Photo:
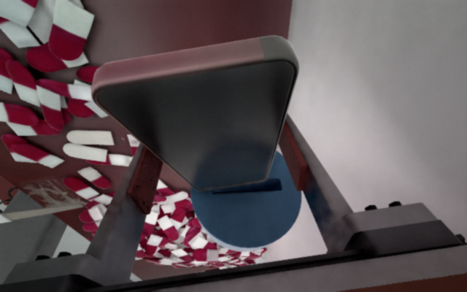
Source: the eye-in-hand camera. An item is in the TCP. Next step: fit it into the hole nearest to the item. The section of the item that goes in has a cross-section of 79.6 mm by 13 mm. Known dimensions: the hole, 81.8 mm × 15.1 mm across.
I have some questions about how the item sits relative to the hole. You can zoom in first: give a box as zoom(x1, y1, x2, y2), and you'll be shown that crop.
zoom(130, 0, 380, 250)
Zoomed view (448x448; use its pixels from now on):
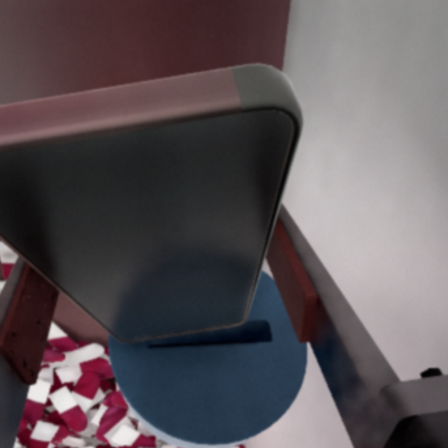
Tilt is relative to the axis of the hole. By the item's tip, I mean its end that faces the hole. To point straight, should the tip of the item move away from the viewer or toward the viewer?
toward
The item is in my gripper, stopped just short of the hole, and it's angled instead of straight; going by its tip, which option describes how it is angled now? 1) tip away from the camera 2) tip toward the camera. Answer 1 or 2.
1
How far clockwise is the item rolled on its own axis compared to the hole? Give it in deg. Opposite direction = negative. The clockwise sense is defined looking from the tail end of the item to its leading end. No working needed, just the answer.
-4
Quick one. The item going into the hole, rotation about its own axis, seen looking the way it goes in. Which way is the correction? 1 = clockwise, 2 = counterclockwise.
1
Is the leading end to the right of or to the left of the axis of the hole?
left
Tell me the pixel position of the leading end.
(182, 325)
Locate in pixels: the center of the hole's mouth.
(208, 333)
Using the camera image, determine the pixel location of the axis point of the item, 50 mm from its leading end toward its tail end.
(173, 300)
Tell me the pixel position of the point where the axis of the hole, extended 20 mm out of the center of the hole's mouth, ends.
(211, 321)
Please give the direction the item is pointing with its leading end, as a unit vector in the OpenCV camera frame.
[0.08, 0.42, 0.90]
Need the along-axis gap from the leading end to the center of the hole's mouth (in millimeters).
7 mm
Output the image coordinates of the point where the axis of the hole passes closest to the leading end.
(209, 329)
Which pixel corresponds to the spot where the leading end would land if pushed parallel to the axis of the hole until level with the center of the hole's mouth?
(181, 329)
